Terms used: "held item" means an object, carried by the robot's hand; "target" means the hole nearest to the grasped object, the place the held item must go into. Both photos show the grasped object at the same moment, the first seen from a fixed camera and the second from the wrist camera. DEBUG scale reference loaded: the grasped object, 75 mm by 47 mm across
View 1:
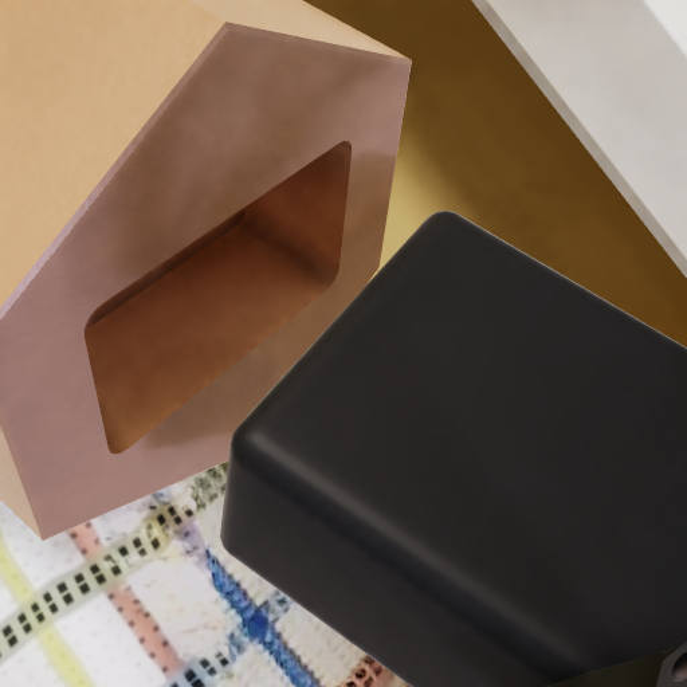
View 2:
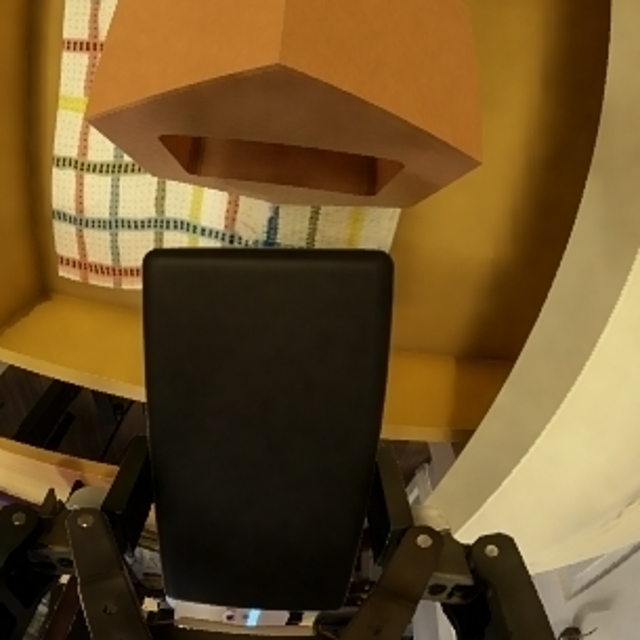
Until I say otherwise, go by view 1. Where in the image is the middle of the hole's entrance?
(233, 296)

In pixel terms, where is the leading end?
(326, 368)

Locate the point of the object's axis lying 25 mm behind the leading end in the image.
(427, 434)

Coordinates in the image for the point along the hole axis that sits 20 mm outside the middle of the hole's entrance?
(301, 345)

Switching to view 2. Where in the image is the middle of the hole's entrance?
(280, 167)

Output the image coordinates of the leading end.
(269, 247)

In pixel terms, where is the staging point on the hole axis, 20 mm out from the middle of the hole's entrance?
(273, 225)

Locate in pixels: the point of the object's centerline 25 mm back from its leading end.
(268, 321)

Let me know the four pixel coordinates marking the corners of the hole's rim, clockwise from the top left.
(153, 133), (409, 162), (373, 197), (188, 175)

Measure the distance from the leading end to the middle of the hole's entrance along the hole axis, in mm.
27.5

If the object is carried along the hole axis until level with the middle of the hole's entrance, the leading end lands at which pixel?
(279, 168)

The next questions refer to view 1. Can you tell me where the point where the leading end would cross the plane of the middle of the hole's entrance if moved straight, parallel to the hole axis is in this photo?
(232, 299)

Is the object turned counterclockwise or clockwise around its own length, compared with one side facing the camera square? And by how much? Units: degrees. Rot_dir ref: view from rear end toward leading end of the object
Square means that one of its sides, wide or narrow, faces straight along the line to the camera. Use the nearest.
33° clockwise

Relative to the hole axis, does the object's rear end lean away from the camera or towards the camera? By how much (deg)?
9° away

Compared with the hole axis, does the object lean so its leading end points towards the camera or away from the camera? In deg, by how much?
9° towards

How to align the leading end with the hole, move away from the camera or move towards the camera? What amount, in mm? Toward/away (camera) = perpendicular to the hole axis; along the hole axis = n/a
0.4 mm towards

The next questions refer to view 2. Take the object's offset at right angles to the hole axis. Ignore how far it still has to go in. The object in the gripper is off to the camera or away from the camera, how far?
Away from the camera, 0.7 mm.

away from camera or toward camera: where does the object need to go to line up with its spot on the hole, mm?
toward camera, 0.7 mm
